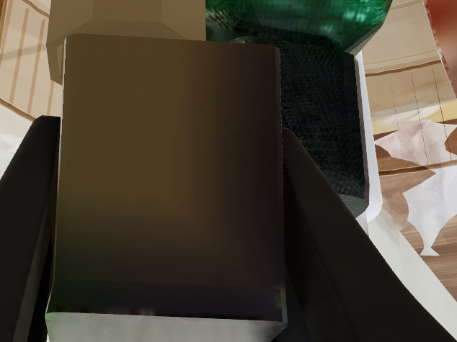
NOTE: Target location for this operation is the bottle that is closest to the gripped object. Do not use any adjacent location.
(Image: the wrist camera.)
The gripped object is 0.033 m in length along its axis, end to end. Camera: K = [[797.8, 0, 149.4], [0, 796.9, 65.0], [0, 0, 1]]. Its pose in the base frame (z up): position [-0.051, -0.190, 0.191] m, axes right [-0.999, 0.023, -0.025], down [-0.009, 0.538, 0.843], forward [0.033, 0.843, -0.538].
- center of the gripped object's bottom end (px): (163, 95)
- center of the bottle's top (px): (125, 65)
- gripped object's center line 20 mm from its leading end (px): (160, 232)
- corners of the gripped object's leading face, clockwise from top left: (64, 32), (283, 45), (240, 145), (68, 135)
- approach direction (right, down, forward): [0.03, -0.84, 0.54]
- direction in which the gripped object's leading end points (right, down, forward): [0.03, -0.87, 0.49]
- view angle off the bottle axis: 58°
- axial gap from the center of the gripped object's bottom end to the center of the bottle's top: 3.1 mm
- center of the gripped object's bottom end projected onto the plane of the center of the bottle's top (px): (163, 77)
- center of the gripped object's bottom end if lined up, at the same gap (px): (124, 84)
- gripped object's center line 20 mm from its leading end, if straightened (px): (161, 229)
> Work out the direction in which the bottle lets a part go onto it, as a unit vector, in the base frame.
[0.00, 0.00, -1.00]
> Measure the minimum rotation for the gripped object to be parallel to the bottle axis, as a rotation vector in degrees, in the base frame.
[3, 0, 0]
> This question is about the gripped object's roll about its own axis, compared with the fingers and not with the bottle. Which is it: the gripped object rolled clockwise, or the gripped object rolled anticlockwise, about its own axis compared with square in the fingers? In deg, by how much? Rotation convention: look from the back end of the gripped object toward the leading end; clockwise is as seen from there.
0°
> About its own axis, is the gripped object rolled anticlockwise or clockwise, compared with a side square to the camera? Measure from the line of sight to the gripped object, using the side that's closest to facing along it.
clockwise
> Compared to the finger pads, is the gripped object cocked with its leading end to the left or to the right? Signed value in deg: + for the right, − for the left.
0
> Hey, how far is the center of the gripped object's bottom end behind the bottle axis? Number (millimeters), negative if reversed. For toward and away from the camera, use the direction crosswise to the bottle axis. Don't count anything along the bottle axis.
+2.7
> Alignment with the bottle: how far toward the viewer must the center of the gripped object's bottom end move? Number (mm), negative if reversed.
+2.7
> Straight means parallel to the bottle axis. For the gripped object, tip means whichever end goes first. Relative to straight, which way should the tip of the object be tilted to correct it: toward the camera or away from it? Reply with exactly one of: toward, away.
away
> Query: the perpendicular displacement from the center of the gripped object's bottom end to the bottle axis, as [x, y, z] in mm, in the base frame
[5.4, -3.0, 0.0]
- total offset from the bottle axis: 6.2 mm
